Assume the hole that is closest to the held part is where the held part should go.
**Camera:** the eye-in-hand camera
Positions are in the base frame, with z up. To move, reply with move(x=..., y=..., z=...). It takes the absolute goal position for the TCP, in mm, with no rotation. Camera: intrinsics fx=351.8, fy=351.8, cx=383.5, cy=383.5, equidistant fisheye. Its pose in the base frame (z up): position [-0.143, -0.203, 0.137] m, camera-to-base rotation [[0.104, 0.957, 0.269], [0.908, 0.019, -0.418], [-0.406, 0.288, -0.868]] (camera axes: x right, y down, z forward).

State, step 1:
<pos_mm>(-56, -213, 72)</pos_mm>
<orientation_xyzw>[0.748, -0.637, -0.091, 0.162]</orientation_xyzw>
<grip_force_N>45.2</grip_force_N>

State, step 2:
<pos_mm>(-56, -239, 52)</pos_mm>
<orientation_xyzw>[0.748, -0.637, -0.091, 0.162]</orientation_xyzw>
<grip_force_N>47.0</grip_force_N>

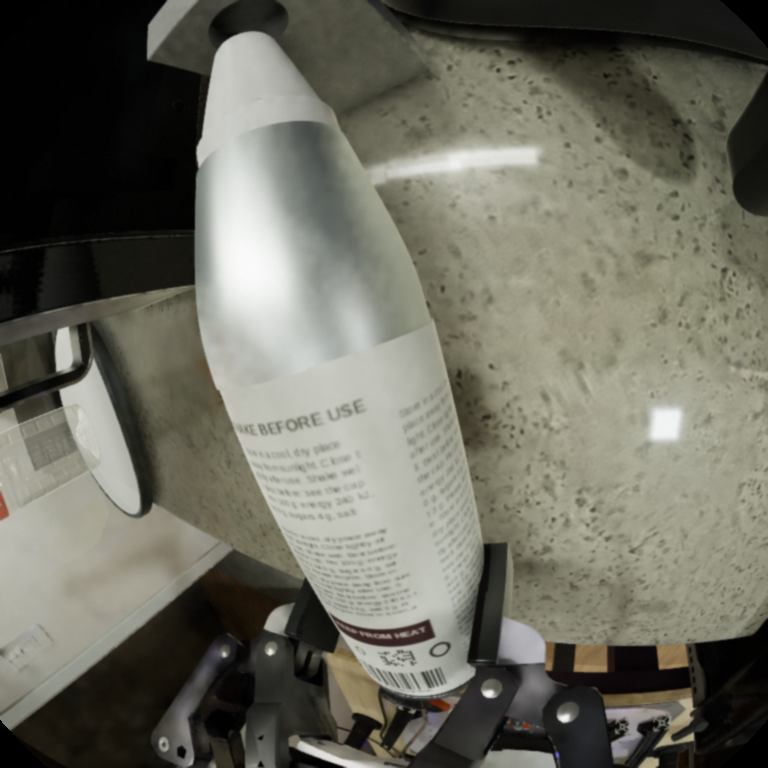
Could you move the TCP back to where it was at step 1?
move(x=-56, y=-213, z=72)
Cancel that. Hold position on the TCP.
move(x=-56, y=-239, z=52)
